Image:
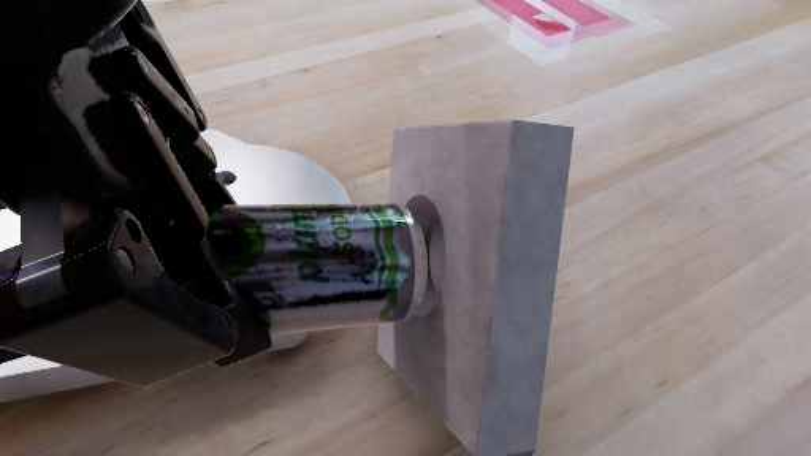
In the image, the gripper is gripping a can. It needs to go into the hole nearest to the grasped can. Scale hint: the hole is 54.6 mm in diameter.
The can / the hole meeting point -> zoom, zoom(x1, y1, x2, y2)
zoom(190, 110, 480, 400)
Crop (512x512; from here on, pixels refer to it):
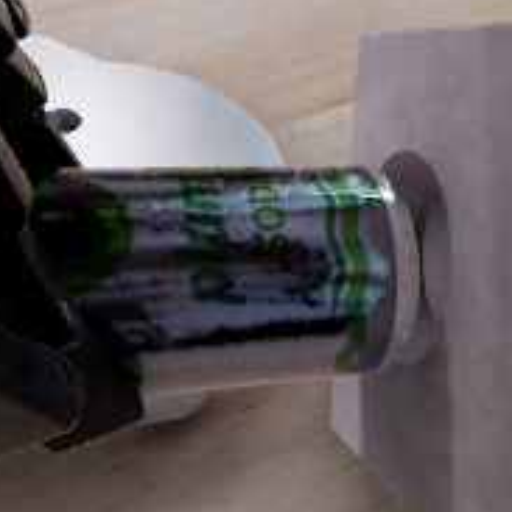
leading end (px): (385, 266)
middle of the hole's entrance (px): (401, 256)
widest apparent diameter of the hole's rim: 213 px
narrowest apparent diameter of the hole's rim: 91 px
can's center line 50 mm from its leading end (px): (190, 278)
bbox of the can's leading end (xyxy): [354, 177, 422, 355]
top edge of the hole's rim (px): (400, 150)
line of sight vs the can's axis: 67.9°
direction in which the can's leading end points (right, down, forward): [0.93, -0.03, 0.37]
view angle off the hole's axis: 64.9°
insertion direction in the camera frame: [0.91, 0.02, 0.40]
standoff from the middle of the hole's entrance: 3.3 mm
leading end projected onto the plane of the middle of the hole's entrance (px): (397, 266)

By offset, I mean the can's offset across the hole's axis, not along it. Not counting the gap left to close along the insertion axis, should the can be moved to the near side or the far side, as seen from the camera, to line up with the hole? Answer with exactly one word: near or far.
near

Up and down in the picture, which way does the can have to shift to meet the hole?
Up

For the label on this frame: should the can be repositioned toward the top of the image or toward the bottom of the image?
Top

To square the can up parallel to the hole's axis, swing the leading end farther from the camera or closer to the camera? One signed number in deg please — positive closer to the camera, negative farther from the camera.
-1.9

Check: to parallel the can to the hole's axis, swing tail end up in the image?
yes

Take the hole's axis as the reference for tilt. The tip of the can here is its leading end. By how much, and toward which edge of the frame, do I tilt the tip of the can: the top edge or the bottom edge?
3.0° toward the bottom edge
